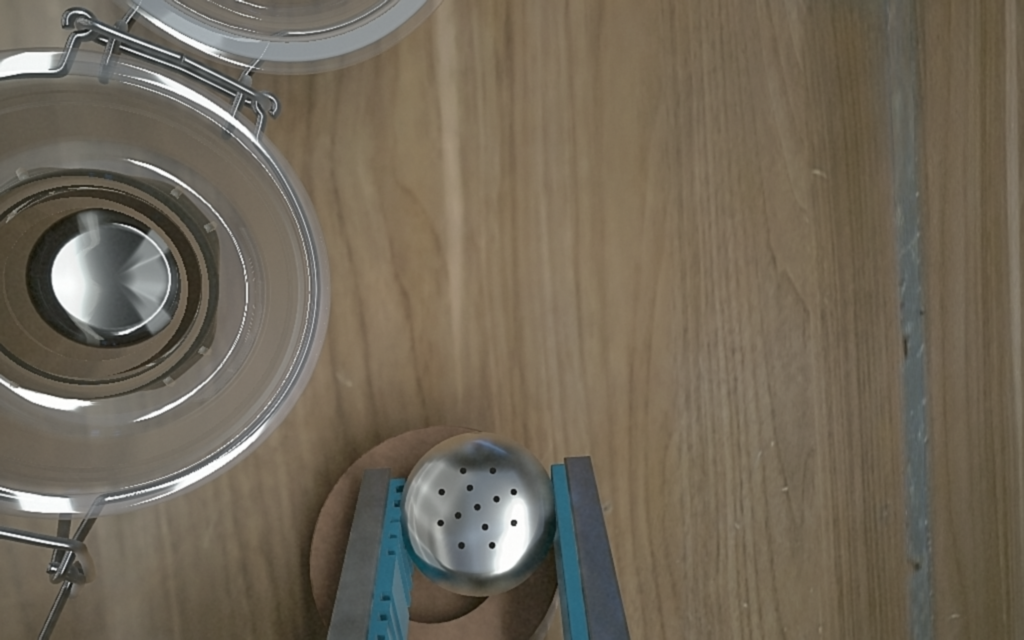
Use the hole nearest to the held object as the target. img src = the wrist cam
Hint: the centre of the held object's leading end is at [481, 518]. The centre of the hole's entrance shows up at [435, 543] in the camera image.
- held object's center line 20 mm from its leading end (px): [477, 507]
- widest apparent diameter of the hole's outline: 155 px
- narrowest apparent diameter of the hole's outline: 143 px
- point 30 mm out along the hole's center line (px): [414, 509]
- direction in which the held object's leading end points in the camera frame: [0.00, 0.38, 0.93]
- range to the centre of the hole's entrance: 17.6 cm
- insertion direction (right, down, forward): [0.05, 0.51, 0.86]

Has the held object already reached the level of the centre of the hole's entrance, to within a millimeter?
no
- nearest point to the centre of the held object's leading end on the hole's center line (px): [430, 535]

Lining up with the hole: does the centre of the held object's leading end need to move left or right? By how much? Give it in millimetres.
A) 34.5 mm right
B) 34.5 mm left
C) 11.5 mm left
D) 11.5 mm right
C

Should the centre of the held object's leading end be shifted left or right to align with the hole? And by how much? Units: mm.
left, 11.5 mm

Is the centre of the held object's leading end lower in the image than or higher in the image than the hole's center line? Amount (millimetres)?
higher, 3.8 mm

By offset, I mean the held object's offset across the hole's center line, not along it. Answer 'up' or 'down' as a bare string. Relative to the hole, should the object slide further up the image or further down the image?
down

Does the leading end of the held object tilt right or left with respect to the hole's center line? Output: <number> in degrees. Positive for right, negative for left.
-3

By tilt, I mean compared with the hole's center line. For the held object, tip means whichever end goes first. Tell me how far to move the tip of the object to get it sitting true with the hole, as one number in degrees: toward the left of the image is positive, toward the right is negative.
-3°

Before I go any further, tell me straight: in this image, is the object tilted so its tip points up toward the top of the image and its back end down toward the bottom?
Yes

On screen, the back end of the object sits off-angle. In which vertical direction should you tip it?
Up
